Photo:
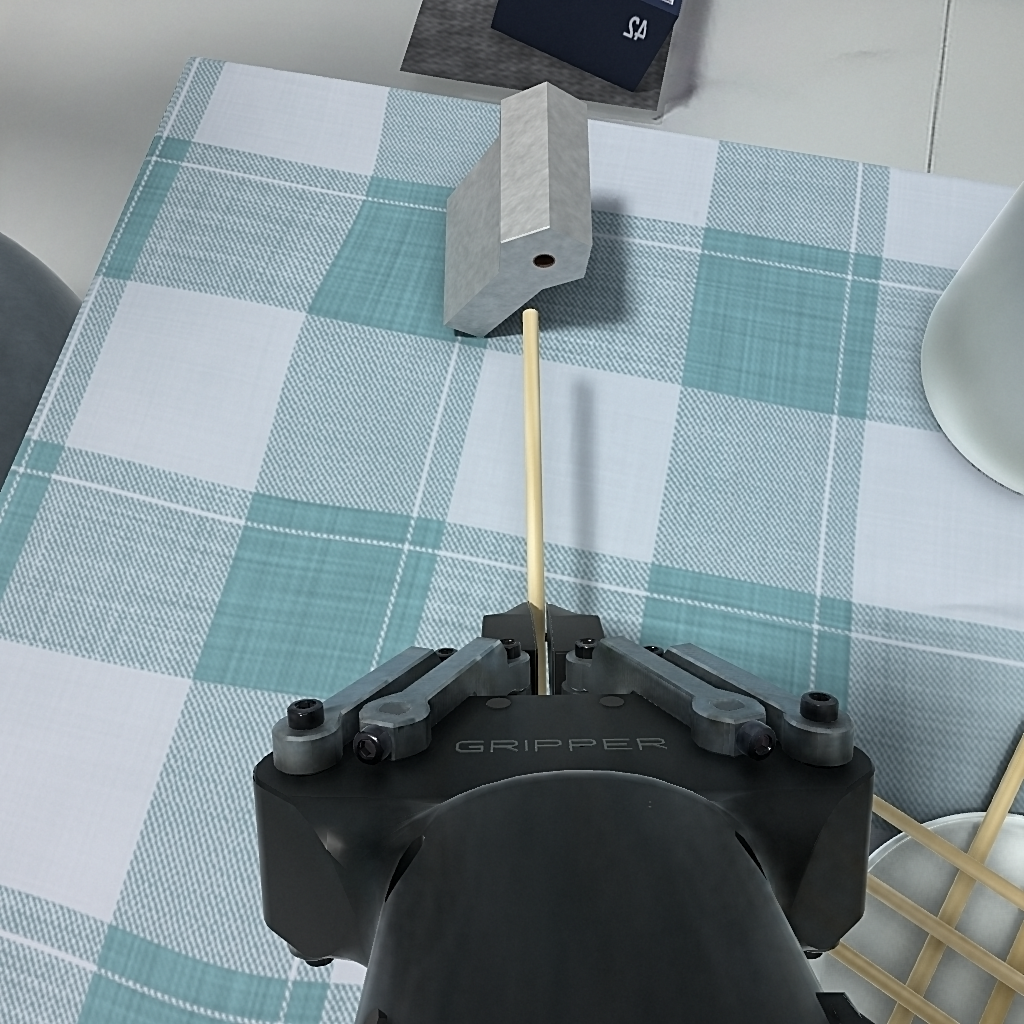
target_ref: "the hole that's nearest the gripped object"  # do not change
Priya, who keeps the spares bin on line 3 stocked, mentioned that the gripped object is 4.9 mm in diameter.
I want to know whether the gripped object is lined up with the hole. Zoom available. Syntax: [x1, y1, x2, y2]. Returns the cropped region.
[470, 180, 690, 400]
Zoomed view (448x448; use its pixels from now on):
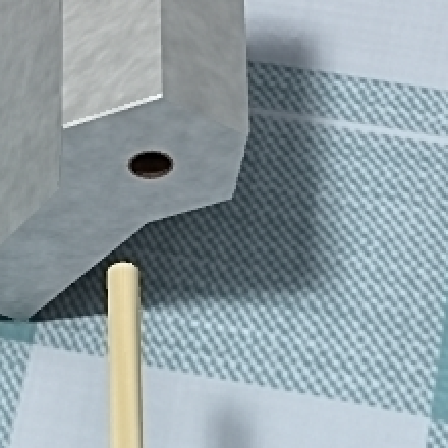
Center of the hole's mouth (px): (150, 164)
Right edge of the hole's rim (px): (171, 164)
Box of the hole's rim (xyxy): [130, 152, 171, 177]
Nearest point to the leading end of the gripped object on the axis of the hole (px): (153, 295)
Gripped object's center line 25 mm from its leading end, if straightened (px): (124, 409)
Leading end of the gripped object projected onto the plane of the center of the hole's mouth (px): (121, 134)
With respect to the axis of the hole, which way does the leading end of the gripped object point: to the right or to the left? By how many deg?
Left, 0.5°
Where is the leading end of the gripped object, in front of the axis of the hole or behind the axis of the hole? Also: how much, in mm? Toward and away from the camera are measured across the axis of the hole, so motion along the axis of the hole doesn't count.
In front, 8.3 mm
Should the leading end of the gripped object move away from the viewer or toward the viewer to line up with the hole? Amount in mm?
Away, 8.3 mm
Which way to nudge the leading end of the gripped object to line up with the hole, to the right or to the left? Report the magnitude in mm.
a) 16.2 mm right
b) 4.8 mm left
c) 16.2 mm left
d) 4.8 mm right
d
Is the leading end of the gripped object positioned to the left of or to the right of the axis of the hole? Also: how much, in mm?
Left, 4.8 mm
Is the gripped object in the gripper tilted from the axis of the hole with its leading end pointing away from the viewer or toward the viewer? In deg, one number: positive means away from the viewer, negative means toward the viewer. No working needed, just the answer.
-4.9
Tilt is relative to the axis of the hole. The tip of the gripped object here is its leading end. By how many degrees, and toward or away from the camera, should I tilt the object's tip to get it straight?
4.9 degrees, away from the camera.
